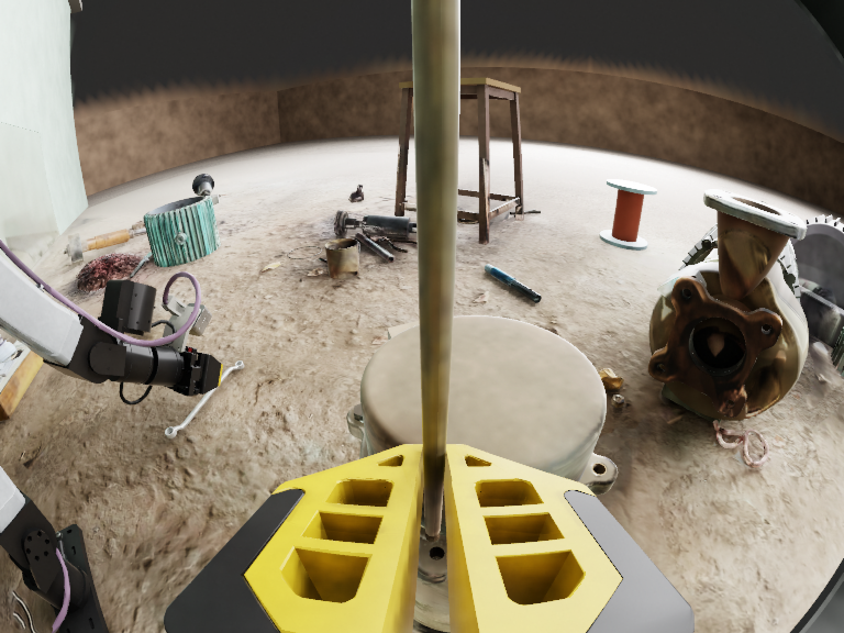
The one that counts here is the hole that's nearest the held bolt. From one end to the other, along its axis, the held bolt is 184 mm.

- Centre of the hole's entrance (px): (436, 553)
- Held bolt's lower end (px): (432, 536)
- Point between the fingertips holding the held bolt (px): (434, 459)
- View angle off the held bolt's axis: 18 deg
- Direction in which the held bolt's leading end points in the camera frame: [0.02, 0.78, 0.62]
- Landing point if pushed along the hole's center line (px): (432, 545)

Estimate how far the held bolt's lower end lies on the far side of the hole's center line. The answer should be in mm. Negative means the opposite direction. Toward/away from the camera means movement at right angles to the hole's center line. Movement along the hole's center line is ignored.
3.7

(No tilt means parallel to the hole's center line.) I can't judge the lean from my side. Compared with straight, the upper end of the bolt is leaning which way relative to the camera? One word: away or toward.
toward

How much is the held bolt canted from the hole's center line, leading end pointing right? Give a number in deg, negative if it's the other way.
0
